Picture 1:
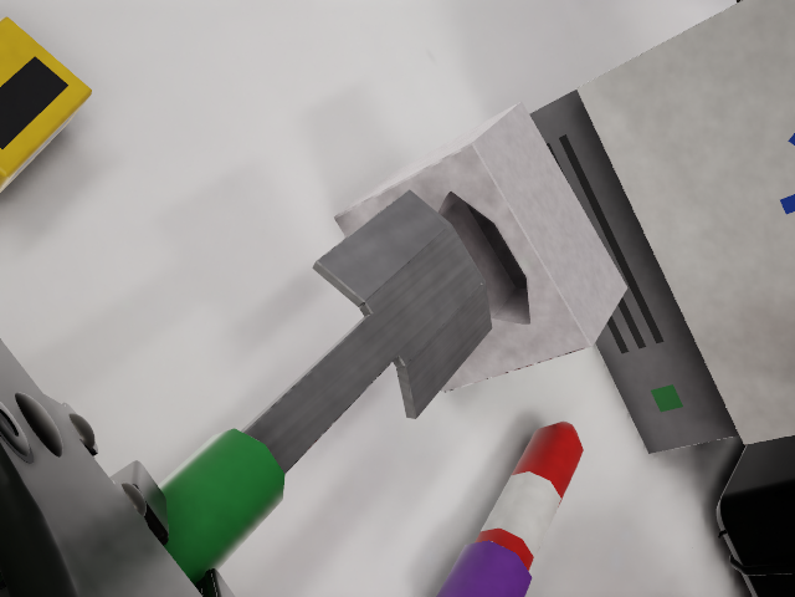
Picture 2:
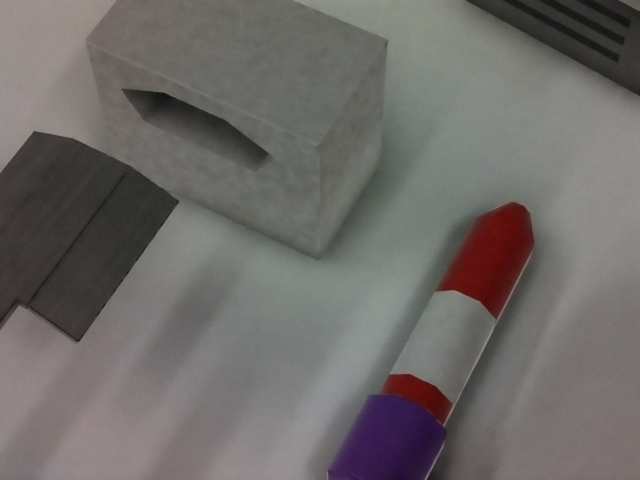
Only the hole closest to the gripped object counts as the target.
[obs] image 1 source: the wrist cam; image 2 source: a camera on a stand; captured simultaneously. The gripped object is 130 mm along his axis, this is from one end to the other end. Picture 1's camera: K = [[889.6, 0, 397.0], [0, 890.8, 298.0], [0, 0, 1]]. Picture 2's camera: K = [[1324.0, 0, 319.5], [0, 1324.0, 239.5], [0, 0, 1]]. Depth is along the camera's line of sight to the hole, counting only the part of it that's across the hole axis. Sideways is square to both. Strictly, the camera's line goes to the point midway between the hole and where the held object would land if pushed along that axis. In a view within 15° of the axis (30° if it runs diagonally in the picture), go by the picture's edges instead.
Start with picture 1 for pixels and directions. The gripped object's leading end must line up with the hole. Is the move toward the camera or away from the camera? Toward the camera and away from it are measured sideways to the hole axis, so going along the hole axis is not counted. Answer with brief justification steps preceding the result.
Picture 1: leading end at [447, 261], hole at [485, 261]
Picture 2: leading end at [106, 168], hole at [196, 126]
Let g be the gap along the axis, d the offset away from picture 1's camera, and s the offset to the right in picture 1
s ≈ -6.7 mm
In picture 1 it looks 6.0 mm out along the axis: 0.59 g + 0.81 d + 0.02 s = 6.0
In picture 2 it looks 18.9 mm out along the axis: 0.89 g + 0.34 d - 0.32 s = 18.9
Solving: g = 22.1 mm, d = -8.5 mm
So: away
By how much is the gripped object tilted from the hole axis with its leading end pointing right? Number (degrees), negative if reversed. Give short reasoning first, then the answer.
Leading end at [447, 261]
50 mm back along its center line: [328, 375]
If it were straight, that would be at [333, 378]
The difference has a component of 5.1 px left
At about 5.32 px/mm, that's 5.1 / 5.32 = 1.0 mm
Its tail end leans asin(1.0 / 50) = 1° that way, so its leading end points right
So: 1
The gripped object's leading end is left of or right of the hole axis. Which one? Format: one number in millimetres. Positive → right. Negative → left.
-6.7
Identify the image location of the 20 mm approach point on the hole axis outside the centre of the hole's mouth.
[452, 297]
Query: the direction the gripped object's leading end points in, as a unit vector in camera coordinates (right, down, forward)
[0.49, -0.46, 0.74]
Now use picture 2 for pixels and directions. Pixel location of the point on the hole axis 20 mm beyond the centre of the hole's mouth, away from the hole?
[150, 192]
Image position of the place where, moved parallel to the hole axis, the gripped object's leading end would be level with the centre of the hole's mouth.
[160, 96]
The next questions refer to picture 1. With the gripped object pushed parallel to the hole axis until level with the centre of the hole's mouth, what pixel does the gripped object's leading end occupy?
[485, 222]
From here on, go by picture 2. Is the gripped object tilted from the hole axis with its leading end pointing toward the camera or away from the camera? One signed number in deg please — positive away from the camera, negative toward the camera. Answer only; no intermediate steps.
-1
